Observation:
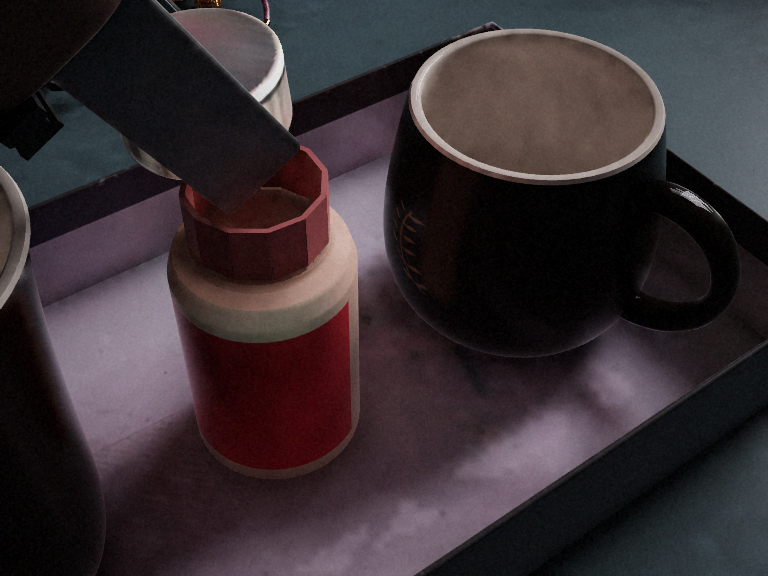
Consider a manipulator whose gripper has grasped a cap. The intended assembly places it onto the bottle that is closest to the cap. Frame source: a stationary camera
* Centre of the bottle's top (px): x=254, y=182
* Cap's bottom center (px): x=208, y=123
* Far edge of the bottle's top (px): x=247, y=136
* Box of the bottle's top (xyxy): [179, 136, 328, 233]
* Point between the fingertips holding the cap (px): x=212, y=116
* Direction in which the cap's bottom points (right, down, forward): [0.06, 0.64, 0.77]
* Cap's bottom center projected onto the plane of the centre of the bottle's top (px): x=211, y=143
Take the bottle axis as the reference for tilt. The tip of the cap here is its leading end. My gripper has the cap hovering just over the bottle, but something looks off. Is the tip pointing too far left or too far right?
Too far right.
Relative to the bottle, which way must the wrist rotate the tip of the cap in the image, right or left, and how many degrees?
Left, 5 degrees
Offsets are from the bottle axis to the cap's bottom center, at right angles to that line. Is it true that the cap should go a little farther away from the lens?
No
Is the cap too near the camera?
No
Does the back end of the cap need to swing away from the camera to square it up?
Yes
